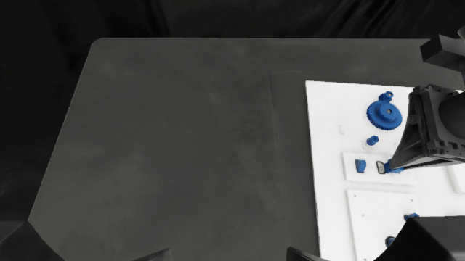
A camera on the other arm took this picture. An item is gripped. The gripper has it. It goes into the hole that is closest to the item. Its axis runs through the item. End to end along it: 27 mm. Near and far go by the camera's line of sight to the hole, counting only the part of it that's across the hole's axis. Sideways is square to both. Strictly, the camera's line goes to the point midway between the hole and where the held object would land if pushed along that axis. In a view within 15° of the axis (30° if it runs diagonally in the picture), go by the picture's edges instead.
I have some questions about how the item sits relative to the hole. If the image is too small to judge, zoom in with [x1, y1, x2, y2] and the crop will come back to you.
[340, 100, 440, 200]
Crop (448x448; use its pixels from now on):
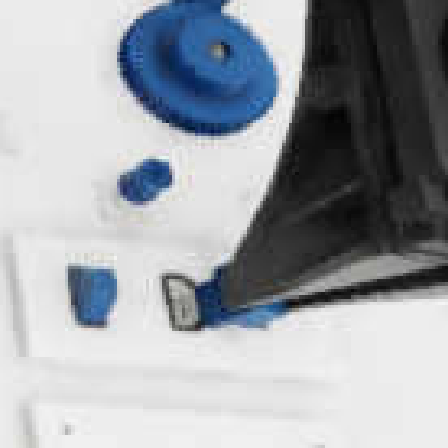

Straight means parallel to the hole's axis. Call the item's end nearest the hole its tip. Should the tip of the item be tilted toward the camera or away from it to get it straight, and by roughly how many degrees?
Away from the camera, 13°

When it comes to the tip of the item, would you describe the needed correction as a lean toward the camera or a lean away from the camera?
Away

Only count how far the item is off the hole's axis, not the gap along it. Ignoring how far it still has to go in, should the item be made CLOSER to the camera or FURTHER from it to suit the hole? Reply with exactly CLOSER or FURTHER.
CLOSER

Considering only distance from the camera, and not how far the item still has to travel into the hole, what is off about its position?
It is too far from the camera

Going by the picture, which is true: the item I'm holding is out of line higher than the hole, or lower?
lower

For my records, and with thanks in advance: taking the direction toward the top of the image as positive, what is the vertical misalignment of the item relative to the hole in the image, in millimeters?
-5.5 mm

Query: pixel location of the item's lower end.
(206,309)

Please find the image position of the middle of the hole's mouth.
(184,302)

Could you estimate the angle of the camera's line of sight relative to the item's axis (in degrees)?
51

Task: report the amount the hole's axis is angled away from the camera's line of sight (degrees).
37

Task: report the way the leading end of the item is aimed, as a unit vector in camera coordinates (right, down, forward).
[-0.24, 0.48, 0.85]

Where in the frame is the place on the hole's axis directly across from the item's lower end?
(187,301)

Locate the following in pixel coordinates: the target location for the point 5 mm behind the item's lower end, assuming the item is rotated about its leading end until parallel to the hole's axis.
(214,305)

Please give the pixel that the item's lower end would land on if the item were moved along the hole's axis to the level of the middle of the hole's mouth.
(204,310)
